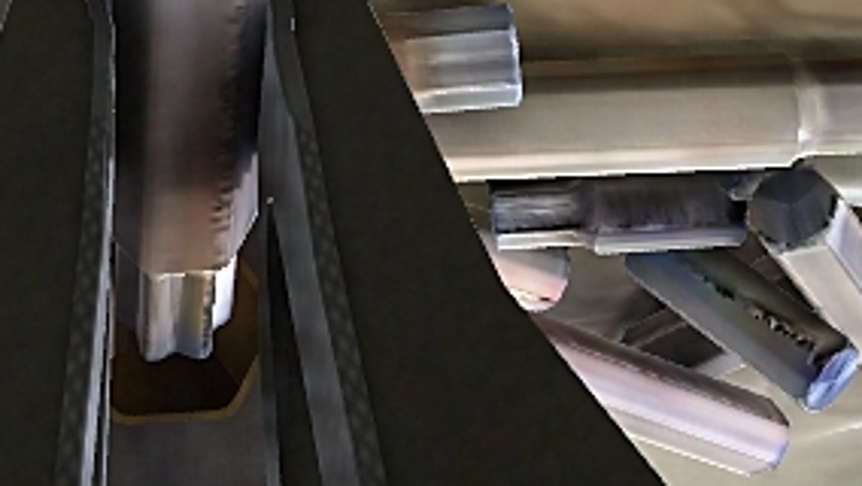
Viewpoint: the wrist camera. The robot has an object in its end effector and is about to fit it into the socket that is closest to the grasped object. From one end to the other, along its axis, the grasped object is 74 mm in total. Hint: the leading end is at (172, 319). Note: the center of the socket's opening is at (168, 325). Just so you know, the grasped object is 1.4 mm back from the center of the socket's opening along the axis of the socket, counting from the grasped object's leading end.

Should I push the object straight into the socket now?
Not yet. Tilt the object's rear end 9.1° to the near side, pivoting on its leading end. Then guide it straight in.
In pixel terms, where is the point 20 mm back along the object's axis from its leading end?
(180, 153)
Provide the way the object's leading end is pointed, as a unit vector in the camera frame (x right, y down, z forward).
[-0.01, 0.68, 0.73]
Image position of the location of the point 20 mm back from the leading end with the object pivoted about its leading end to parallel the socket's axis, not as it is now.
(176, 195)
